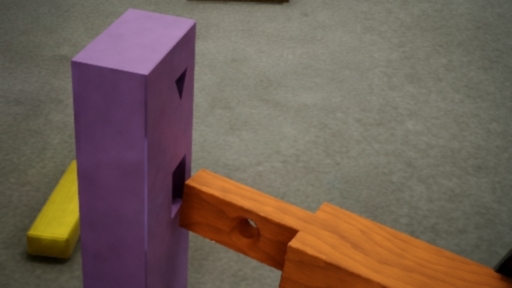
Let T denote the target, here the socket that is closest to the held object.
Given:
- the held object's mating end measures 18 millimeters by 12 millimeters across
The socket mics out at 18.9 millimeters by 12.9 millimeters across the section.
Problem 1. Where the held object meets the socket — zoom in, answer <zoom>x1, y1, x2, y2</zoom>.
<zoom>100, 28, 360, 288</zoom>
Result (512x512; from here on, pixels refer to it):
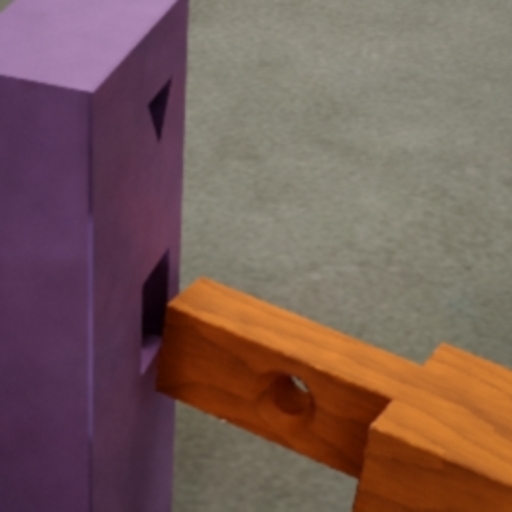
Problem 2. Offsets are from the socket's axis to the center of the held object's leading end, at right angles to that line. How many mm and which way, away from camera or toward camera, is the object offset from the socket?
5.2 mm away from the camera.
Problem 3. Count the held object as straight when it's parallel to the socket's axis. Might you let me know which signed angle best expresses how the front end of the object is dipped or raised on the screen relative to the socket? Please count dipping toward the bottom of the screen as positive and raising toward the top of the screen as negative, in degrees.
-10°
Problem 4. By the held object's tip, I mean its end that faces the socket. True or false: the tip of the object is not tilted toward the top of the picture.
False
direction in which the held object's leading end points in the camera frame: [-0.88, -0.34, 0.32]
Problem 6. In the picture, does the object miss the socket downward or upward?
It misses downward in the picture.
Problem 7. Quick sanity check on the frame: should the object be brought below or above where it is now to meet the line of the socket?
Above
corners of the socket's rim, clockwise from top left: [169, 246], [166, 336], [140, 377], [142, 285]
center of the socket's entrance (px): [155, 311]
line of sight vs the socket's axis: 74°
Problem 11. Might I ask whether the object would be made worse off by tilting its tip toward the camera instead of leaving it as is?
No
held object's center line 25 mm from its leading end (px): [305, 386]
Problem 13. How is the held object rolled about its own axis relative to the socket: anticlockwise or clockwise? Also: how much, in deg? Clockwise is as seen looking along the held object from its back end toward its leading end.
4° clockwise
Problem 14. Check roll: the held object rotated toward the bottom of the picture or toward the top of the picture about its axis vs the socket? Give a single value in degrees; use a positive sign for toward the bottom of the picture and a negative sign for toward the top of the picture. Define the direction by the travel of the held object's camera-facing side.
-4
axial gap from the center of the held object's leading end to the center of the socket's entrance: 3.3 mm
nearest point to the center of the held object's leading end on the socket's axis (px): [173, 315]
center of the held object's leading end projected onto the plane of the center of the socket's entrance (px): [159, 328]
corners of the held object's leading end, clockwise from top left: [165, 303], [201, 275], [188, 360], [153, 391]
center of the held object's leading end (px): [177, 332]
